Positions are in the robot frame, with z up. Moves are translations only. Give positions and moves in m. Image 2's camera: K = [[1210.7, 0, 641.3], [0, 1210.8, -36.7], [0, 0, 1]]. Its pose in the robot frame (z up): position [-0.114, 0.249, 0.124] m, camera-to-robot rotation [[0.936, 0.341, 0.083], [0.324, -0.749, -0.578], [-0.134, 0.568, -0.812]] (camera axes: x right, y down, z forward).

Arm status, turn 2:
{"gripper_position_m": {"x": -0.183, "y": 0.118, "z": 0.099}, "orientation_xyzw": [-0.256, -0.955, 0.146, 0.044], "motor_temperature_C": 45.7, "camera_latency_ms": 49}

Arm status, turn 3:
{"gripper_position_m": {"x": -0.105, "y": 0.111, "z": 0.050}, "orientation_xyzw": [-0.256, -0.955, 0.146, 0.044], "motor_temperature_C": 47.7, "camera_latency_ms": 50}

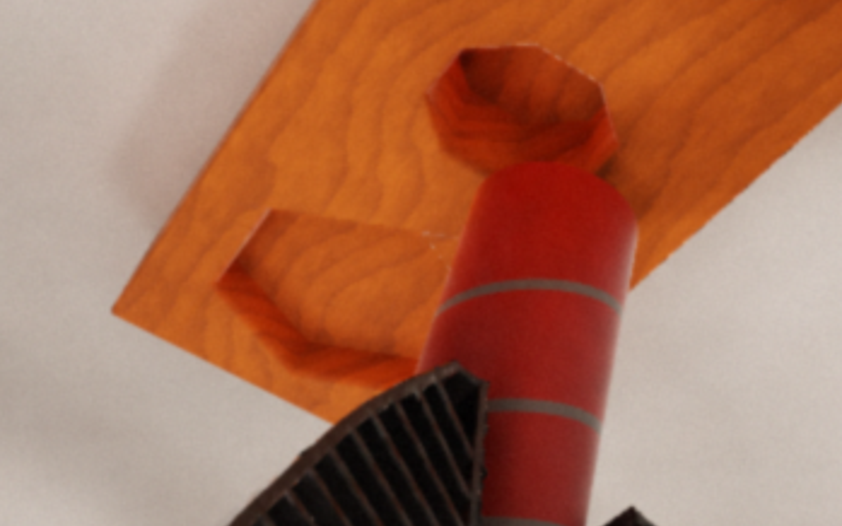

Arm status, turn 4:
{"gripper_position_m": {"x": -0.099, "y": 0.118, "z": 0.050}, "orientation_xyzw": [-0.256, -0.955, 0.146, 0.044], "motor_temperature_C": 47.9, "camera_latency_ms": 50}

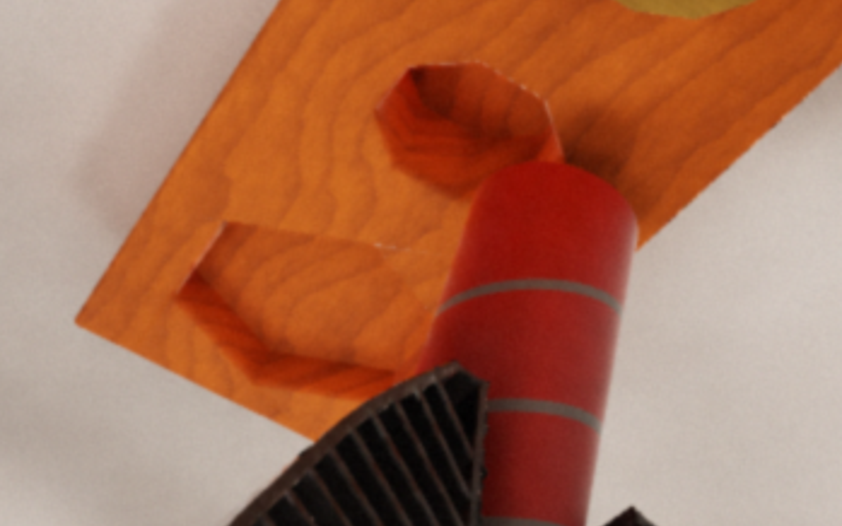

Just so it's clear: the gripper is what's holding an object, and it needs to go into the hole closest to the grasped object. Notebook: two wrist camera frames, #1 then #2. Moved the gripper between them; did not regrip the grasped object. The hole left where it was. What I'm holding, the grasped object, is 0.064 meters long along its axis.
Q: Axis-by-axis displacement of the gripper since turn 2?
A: {"x": 0.084, "y": 0.000, "z": -0.049}
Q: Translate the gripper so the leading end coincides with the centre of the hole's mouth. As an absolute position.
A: {"x": -0.115, "y": 0.119, "z": 0.042}
